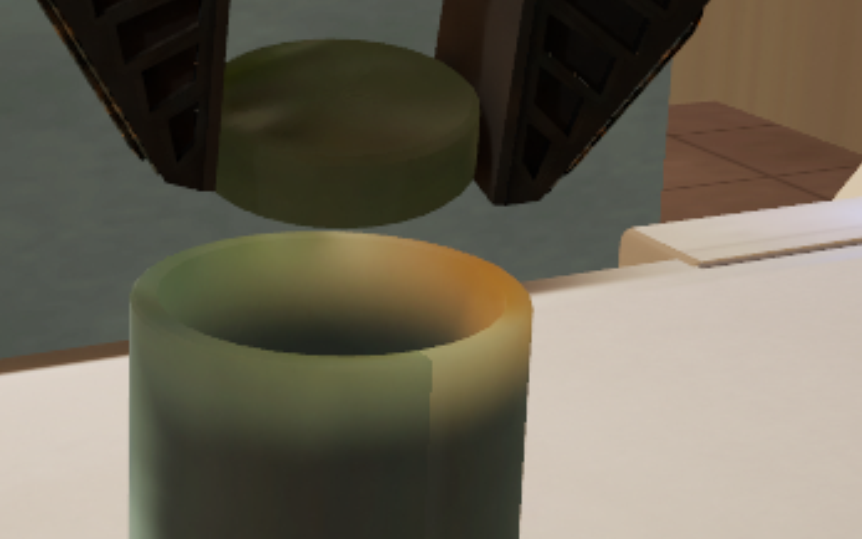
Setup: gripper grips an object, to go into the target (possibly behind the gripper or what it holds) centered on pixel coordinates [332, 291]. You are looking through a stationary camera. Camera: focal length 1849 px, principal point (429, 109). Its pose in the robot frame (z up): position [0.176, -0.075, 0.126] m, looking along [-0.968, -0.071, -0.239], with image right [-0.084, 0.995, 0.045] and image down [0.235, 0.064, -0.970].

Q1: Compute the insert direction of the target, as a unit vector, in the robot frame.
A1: [0.00, 0.00, -1.00]
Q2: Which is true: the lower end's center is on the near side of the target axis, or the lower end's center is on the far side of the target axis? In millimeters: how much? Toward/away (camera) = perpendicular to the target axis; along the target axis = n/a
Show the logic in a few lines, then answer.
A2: Lower end at (337, 161), target at (332, 291)
Gap along the axis ≈ 12.8 mm
Pushed straight in, it lands at (332, 290)
Its miss has a component of 0.6 px to the far side
Scale that way ≈ 3.56 px/mm
Offset = 0.6 / 3.56 = 0.2 mm
=> Far side, 0.2 mm
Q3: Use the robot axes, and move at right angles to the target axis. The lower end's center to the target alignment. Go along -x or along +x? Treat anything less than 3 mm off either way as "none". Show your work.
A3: Move right ≈ 0.0 mm, along [-0.12, 0.99, 0.00]
Move to the far side ≈ -0.2 mm, along [-0.99, -0.12, 0.00]
x: 0.0 × -0.12 + -0.2 × -0.99 = 0.2 mm
=> none
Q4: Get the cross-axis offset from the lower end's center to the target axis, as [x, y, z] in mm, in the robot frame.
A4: [0.2, 0.0, 0.0]
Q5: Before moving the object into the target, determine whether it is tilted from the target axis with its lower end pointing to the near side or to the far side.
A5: Far side
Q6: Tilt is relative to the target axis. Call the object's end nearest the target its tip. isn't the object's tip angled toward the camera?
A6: no
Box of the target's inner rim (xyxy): [158, 237, 505, 356]
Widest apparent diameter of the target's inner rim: 347 px
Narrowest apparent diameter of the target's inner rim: 118 px
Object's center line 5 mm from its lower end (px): (338, 113)
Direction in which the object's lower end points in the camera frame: [-0.05, 0.90, 0.44]
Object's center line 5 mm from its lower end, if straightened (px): (338, 109)
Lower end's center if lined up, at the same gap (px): (337, 161)
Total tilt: 12°
